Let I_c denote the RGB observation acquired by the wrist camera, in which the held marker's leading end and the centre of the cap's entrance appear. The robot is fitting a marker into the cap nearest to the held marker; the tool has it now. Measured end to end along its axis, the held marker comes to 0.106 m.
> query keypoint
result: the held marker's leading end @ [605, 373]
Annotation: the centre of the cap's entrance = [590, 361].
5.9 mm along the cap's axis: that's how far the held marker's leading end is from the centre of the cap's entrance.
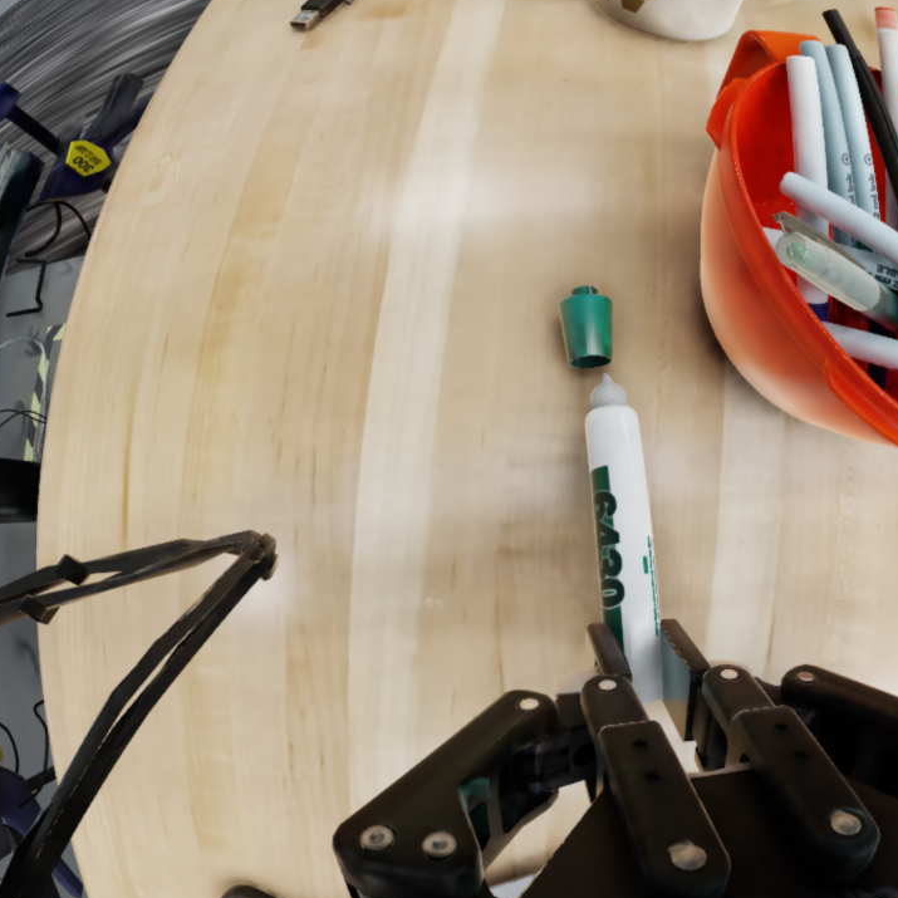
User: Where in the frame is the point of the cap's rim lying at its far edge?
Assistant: [591, 367]
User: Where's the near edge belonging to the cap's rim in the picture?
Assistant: [589, 355]
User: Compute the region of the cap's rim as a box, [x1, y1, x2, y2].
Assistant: [570, 355, 611, 367]
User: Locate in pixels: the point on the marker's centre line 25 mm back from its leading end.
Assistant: [614, 443]
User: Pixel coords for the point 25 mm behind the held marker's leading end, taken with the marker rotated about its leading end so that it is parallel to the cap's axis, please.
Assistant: [611, 446]
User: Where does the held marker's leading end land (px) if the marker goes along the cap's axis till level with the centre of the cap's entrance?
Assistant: [604, 357]
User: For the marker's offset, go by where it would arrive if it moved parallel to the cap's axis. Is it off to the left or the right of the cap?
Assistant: right
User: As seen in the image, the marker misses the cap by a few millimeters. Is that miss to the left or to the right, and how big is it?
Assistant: To the right, 4.7 mm
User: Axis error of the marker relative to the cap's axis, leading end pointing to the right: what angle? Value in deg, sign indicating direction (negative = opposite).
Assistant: -2
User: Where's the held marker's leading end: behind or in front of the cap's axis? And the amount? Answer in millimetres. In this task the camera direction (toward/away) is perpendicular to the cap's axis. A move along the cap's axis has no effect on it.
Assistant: 4.3 mm in front
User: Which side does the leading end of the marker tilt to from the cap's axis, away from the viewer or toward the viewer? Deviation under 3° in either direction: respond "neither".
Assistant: Away
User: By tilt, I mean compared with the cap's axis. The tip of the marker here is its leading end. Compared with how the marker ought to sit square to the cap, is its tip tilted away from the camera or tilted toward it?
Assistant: Away from the camera
